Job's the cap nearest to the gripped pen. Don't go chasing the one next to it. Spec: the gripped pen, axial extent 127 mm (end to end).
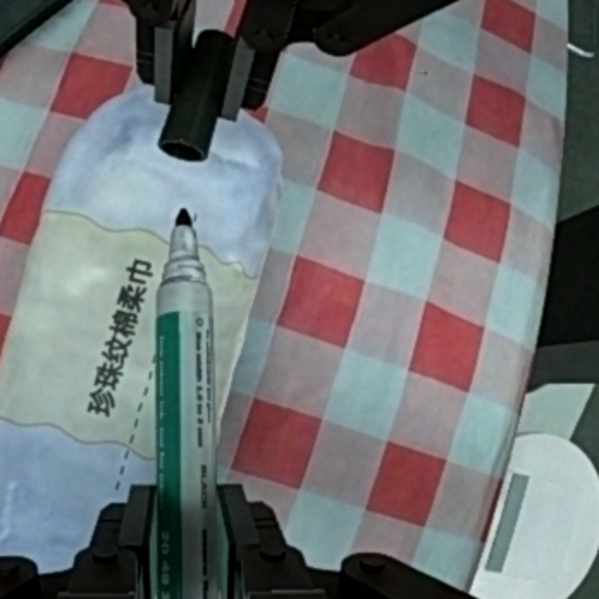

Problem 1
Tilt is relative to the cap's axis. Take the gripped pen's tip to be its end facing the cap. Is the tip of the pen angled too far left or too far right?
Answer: Too far left
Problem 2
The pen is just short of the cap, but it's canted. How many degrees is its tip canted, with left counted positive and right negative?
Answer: +14°
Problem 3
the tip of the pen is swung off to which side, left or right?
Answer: left
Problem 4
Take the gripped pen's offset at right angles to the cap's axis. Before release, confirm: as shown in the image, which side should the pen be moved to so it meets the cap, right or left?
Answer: Left
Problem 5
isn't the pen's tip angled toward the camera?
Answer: no
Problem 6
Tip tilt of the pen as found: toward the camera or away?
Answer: As found, the tip is tilted 16° away from the camera.
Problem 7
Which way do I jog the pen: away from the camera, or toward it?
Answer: away
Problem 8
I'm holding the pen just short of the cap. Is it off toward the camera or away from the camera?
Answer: It's off toward the camera.
